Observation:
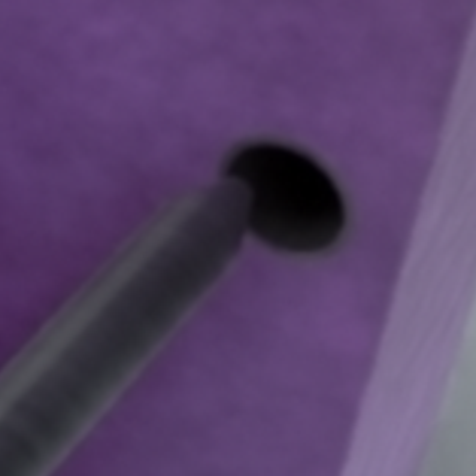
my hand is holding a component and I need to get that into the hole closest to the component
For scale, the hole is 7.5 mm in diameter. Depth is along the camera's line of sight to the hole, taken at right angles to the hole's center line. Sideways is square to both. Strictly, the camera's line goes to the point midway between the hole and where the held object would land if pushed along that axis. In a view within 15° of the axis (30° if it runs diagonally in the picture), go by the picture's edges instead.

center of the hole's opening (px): (285, 198)
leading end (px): (240, 188)
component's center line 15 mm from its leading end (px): (110, 330)
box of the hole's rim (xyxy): [226, 143, 344, 252]
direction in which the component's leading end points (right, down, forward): [0.29, -0.57, 0.77]
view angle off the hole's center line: 44°
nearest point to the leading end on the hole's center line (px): (257, 233)
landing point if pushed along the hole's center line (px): (268, 154)
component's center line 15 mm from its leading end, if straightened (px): (112, 343)
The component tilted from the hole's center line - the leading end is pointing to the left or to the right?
right
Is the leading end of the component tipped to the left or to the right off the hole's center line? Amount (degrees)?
2° right
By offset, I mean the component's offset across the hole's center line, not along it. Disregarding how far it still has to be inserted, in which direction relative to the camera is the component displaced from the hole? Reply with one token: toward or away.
toward
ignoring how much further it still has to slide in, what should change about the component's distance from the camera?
make it farther
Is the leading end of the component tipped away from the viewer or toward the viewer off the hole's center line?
away
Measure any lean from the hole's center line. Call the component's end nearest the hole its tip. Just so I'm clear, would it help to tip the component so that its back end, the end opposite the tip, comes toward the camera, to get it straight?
No
